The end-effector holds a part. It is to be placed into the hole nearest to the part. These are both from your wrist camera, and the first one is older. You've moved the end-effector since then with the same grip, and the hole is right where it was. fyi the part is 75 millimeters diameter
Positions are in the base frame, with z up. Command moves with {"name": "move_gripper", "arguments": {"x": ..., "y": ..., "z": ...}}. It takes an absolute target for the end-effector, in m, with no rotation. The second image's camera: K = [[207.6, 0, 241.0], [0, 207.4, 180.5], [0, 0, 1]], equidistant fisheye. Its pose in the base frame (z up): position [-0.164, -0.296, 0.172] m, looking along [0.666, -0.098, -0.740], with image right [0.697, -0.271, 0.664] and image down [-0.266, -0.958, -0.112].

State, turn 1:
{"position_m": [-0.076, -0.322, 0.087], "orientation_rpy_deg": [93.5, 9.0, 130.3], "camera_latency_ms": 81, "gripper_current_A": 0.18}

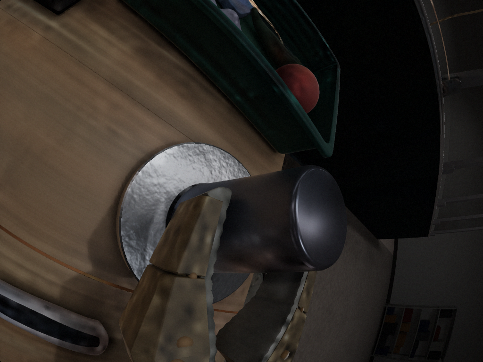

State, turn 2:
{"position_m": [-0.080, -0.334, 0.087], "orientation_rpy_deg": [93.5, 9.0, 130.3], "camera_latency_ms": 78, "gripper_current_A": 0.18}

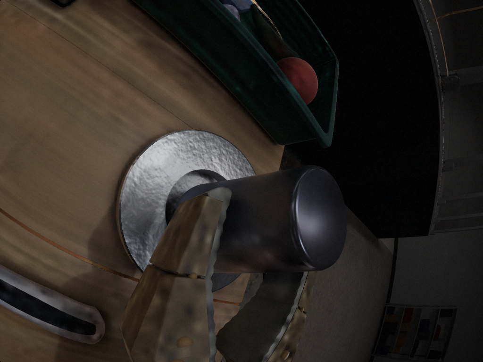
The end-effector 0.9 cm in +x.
{"name": "move_gripper", "arguments": {"x": -0.071, "y": -0.334, "z": 0.087}}
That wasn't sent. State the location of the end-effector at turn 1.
[-0.076, -0.322, 0.087]
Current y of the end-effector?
-0.334
